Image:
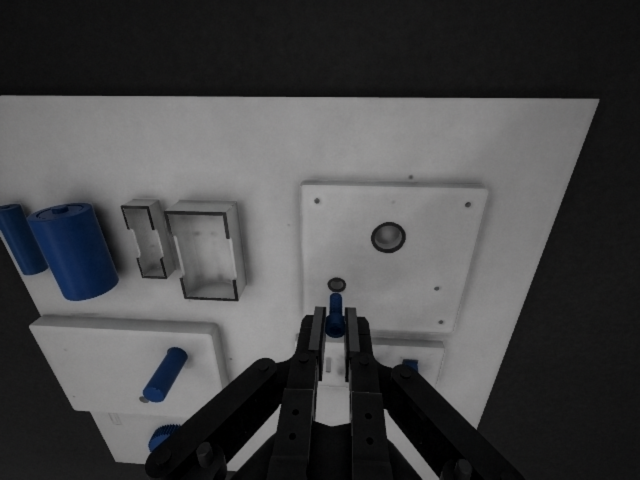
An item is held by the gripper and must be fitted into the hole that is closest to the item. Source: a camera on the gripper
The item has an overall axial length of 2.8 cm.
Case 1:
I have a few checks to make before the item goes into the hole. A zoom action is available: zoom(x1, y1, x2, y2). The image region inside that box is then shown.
zoom(280, 260, 380, 360)
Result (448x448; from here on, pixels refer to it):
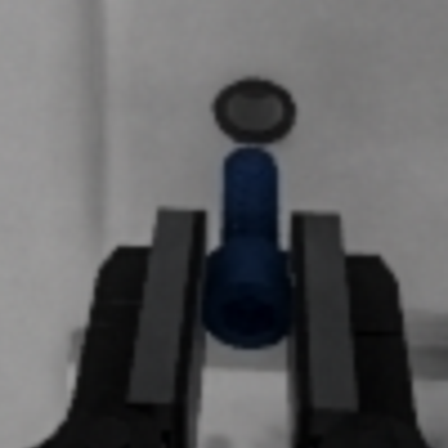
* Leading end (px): [250, 167]
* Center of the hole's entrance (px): [254, 112]
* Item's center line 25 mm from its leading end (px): [247, 296]
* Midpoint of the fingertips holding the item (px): [246, 298]
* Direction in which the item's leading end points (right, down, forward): [0.06, -0.52, 0.85]
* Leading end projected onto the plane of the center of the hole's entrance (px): [252, 112]
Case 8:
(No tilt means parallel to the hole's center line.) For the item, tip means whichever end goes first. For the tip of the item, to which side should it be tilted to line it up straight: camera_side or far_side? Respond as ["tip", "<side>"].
["tip", "far_side"]
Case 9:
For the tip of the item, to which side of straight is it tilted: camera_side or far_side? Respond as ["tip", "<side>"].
["tip", "camera_side"]
